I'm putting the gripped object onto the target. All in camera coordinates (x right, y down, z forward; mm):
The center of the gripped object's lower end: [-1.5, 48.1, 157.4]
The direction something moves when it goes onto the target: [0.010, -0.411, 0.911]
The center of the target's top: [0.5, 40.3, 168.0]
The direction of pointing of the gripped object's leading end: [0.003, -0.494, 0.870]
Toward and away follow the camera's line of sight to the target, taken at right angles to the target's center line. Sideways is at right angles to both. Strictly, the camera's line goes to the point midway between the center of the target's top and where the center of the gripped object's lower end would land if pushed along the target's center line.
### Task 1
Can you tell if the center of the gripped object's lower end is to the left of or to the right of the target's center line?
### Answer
left
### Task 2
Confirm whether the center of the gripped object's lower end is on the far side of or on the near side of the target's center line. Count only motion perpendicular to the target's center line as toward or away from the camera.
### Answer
far side
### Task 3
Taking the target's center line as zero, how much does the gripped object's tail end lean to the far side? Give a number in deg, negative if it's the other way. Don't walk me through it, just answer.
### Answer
5
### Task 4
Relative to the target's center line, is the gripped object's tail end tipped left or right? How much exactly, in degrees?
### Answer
0 deg
